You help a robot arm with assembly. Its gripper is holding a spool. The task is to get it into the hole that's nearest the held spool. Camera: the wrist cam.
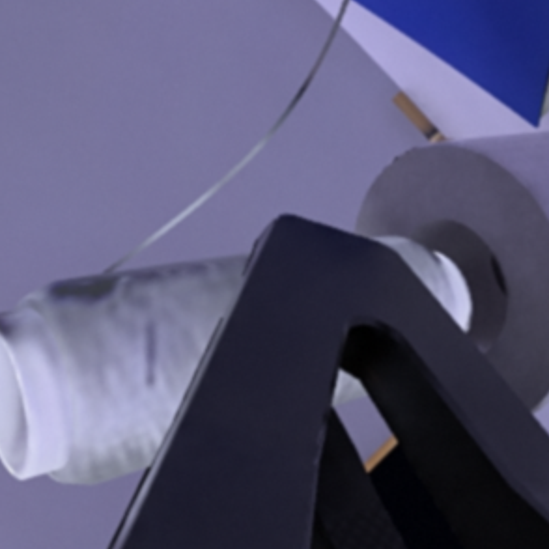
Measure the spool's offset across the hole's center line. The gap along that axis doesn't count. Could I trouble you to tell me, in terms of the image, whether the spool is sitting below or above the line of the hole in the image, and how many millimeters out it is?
Below, 1 mm

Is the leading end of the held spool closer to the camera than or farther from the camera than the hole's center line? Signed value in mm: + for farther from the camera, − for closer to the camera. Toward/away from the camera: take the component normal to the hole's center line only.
0

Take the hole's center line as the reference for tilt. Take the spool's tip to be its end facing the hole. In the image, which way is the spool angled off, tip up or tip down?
Tip down

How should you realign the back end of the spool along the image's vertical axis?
Tilt it down

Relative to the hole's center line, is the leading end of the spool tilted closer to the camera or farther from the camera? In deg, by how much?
5.9° farther
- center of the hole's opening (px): (449, 290)
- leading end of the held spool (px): (428, 303)
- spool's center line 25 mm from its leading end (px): (285, 334)
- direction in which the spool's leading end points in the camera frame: [0.66, -0.19, 0.73]
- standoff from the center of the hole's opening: 5 mm
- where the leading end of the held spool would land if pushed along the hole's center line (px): (451, 295)
